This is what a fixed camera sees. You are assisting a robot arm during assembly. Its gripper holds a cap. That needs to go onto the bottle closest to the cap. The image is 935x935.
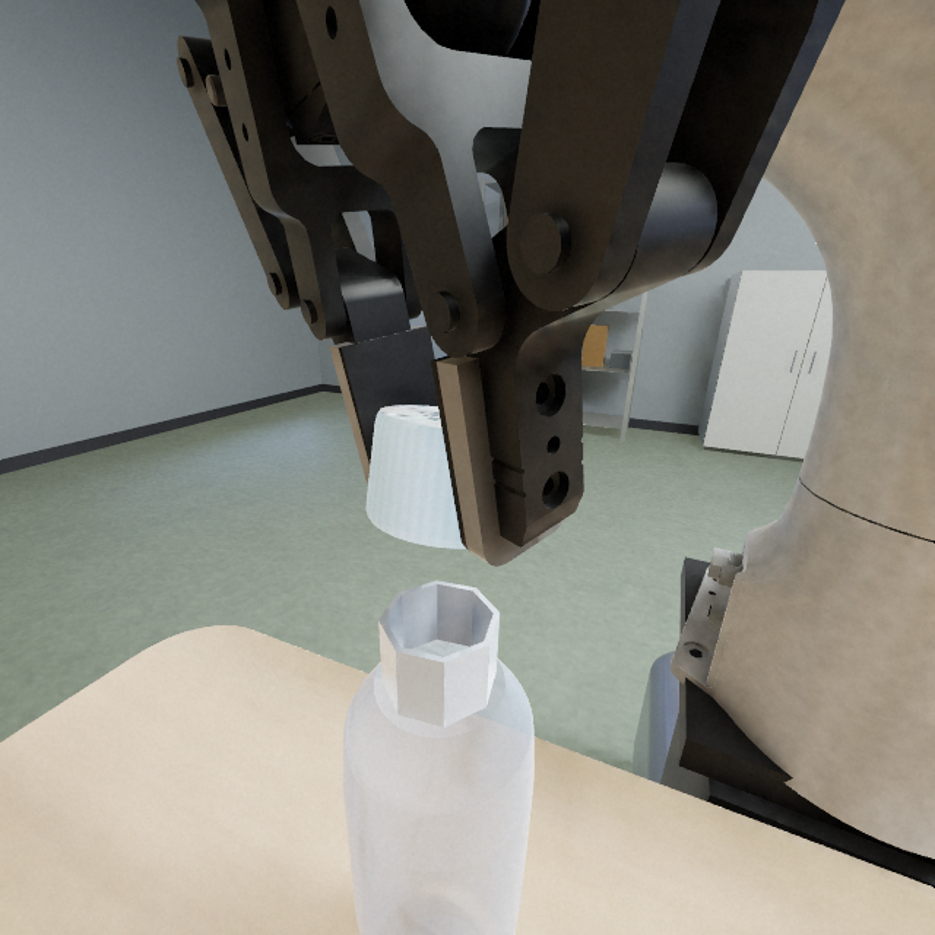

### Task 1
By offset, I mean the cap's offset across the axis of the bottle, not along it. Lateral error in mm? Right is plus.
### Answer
0.7 mm

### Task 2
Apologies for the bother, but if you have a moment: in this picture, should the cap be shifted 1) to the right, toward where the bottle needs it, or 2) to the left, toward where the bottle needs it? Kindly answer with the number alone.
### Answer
2

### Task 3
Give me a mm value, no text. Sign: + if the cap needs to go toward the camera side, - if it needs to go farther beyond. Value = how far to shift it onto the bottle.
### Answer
2.7

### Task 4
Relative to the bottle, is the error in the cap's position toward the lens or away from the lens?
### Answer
Away from the lens

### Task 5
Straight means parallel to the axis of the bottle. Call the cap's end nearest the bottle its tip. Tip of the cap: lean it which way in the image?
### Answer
Right

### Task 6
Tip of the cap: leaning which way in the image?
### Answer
Left

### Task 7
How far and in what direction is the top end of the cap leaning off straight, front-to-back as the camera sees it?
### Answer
6° away from the camera

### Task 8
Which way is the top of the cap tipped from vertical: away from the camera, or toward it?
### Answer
away
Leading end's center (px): (443, 516)
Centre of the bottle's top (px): (440, 616)
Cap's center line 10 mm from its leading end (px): (448, 473)
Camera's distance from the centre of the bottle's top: 11.1 cm
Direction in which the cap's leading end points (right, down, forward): [-0.12, 0.96, 0.25]
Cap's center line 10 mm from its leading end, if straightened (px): (443, 474)
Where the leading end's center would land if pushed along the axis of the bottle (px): (443, 608)
